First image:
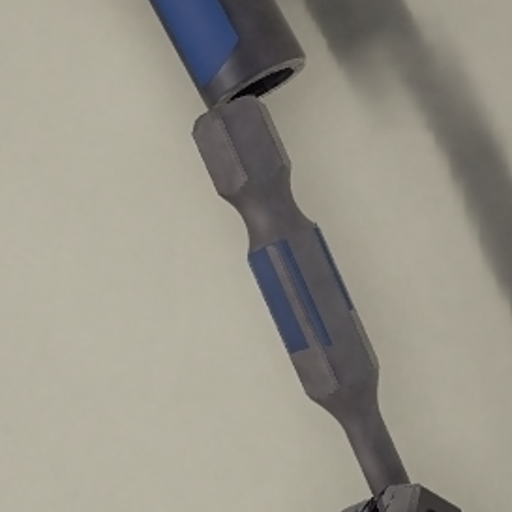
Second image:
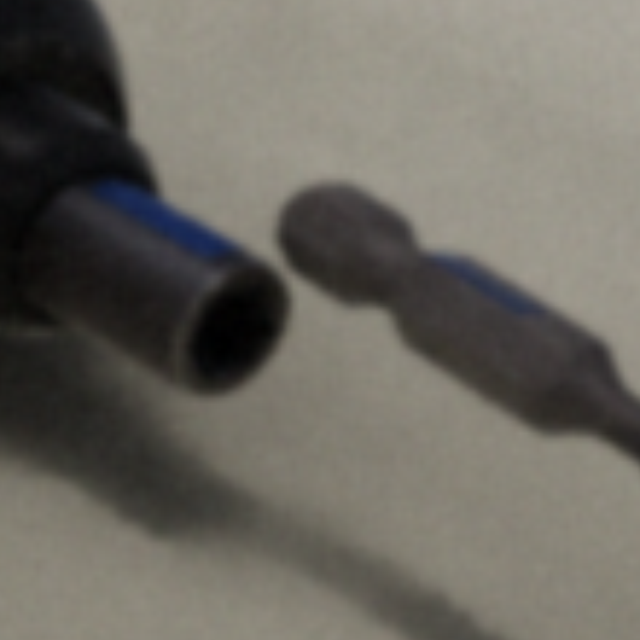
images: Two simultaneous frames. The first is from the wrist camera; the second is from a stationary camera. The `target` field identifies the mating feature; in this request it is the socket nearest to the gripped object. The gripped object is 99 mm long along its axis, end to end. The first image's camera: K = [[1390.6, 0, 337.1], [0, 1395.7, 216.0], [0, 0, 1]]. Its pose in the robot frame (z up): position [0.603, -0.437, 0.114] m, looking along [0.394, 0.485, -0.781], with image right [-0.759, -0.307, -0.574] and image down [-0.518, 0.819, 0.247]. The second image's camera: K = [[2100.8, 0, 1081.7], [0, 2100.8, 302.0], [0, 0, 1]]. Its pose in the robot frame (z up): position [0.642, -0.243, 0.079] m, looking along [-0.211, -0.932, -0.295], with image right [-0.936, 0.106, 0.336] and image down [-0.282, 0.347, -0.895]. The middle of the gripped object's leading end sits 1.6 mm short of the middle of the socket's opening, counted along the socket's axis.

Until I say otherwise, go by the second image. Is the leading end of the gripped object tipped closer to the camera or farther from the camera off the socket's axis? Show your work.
If it were straight, the gripped object would be seen about 53° from end-on
It's seen about 47° from end-on
Its tail end leans 53 - 47 = 6° closer to the camera, so its leading end points farther from the camera
Answer: Farther
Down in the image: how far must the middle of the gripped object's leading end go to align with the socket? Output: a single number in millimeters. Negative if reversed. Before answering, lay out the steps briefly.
Leading end at [310, 219], socket at [235, 332]
Gap along the axis ≈ 1.6 mm
Pushed straight in, it lands at [292, 209]
Its miss has a component of 135.4 px up in the image
Scale that way ≈ 14.9 px/mm
Offset = 135.4 / 14.9 = 9.1 mm
Answer: 9.1
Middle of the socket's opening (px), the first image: [260, 87]
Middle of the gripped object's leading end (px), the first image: [223, 107]
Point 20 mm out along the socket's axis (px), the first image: [365, 279]
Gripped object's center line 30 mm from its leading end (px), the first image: [365, 429]
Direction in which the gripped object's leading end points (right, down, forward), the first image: [-0.40, -0.91, 0.01]
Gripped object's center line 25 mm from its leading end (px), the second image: [567, 384]
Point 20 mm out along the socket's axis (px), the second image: [456, 462]
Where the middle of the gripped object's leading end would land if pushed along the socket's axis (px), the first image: [214, 91]
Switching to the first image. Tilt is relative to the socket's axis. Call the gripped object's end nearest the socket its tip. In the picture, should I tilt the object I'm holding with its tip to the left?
Yes
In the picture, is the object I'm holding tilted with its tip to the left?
No
